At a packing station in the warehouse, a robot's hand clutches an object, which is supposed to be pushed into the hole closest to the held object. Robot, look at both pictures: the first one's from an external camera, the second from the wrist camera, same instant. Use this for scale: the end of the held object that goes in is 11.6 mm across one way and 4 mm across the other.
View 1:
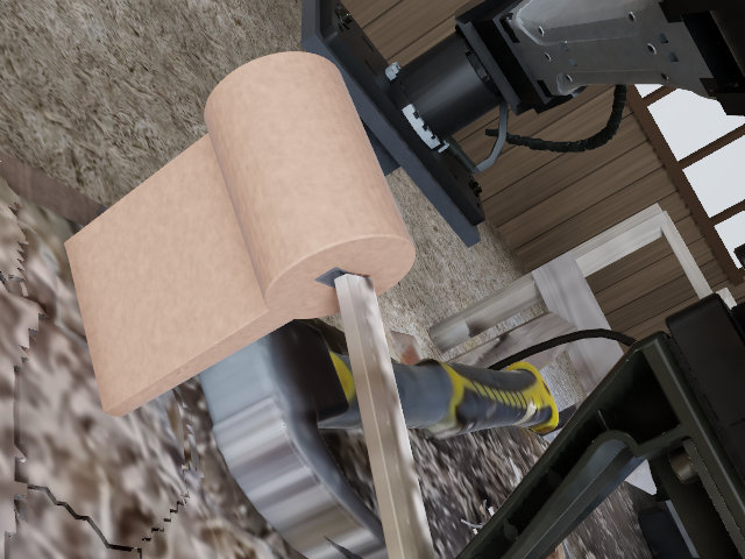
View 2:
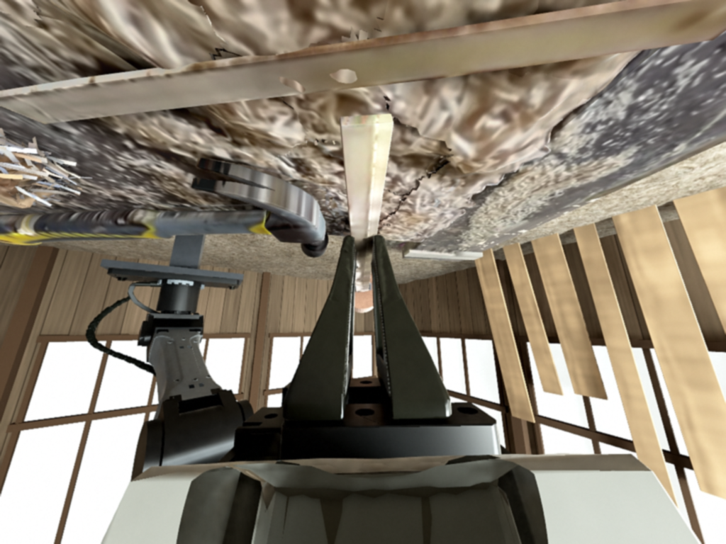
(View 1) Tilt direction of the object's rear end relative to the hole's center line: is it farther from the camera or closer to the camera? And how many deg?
5 degrees farther

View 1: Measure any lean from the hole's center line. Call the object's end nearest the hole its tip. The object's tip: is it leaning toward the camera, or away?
toward

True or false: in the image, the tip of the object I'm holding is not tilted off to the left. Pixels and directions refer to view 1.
True

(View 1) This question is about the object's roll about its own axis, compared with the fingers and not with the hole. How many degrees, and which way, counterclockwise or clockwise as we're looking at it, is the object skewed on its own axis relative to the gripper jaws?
7 degrees counterclockwise

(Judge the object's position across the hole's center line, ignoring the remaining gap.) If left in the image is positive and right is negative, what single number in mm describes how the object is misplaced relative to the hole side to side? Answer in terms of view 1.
-2.7 mm

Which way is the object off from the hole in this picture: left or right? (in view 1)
right

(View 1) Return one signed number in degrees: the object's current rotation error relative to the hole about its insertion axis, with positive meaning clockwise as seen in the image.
-7

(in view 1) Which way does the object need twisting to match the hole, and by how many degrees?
Clockwise, 7°

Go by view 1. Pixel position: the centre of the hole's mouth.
(342,280)

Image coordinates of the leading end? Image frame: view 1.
(353,277)

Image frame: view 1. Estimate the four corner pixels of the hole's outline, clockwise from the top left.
(318,280), (337,269), (364,280), (346,291)

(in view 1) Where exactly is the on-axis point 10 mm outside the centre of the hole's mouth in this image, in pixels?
(355,317)

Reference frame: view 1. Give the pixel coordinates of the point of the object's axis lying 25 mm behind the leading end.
(374,378)

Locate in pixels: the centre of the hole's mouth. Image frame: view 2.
(362,286)

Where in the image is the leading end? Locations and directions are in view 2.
(362,289)

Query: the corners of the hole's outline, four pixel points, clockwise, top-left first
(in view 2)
(355,283), (370,283), (370,289), (355,289)

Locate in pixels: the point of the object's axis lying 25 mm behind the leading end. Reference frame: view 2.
(362,278)

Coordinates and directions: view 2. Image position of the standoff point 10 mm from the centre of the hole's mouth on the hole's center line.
(362,284)

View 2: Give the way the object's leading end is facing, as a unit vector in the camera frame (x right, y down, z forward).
[-0.01, 0.40, 0.92]

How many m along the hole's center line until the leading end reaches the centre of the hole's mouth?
0.0005 m

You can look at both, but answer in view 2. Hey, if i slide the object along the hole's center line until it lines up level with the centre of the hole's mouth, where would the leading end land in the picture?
(362,289)

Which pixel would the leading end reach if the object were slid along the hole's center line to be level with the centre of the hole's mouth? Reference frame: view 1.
(352,275)
